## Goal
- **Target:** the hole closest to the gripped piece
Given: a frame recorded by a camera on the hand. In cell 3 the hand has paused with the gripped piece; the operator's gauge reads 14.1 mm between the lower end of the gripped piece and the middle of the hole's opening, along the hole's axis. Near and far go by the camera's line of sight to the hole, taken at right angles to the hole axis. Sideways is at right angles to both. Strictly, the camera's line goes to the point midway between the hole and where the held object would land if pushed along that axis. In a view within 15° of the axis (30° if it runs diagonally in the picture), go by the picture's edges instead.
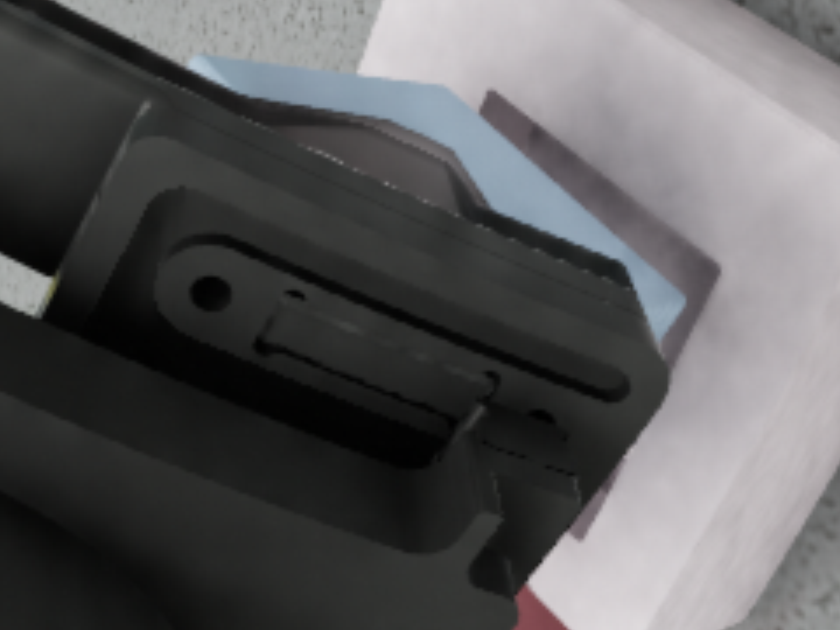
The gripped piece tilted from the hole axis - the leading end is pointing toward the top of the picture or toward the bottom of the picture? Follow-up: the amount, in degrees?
Down, 1.0°
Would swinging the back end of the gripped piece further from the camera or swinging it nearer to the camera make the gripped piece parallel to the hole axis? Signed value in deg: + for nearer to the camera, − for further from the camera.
-10.5
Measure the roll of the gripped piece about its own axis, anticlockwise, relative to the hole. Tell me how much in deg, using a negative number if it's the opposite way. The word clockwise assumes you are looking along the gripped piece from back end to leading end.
-5.4
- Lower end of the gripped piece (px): (472, 322)
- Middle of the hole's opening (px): (534, 313)
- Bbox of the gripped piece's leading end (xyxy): [293, 82, 692, 562]
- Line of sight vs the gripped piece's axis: 36.8°
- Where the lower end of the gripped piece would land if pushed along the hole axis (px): (534, 313)
